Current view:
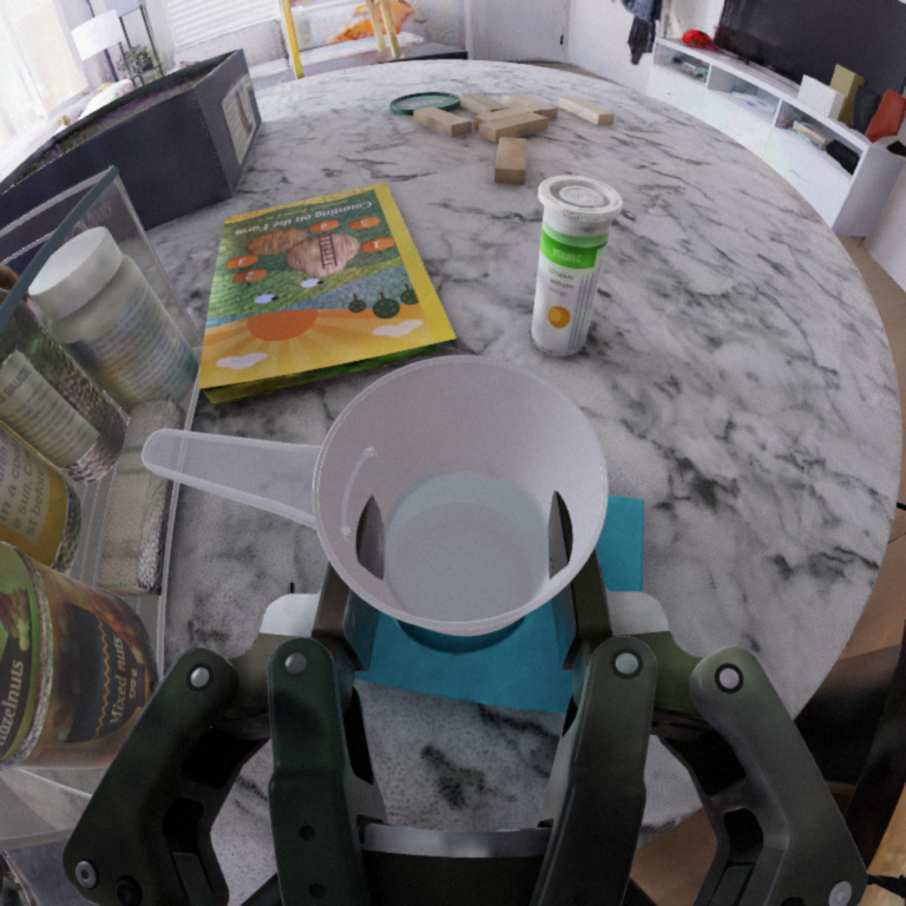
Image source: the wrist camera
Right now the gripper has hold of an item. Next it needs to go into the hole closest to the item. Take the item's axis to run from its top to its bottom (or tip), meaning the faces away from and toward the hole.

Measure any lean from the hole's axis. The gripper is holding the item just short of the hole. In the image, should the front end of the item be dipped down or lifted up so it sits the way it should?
down
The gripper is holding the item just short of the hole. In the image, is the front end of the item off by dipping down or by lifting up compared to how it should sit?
up
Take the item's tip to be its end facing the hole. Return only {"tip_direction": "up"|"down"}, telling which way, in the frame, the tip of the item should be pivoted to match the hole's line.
{"tip_direction": "down"}
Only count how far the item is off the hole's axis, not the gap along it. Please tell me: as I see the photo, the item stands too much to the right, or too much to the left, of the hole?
Too much to the right
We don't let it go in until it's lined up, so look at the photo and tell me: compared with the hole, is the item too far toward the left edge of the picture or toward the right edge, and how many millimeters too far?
Toward the right edge, 2.7 mm
